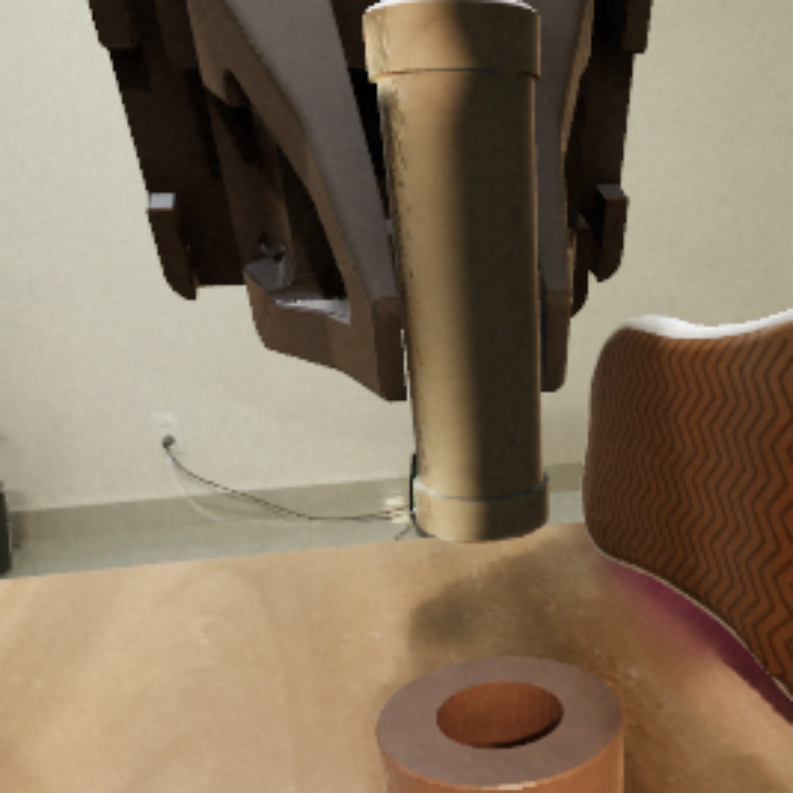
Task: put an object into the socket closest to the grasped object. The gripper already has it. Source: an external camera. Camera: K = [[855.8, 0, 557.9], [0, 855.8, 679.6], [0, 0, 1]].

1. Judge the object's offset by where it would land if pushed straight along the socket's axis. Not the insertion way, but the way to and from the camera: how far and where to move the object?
1.6 mm closer to the camera
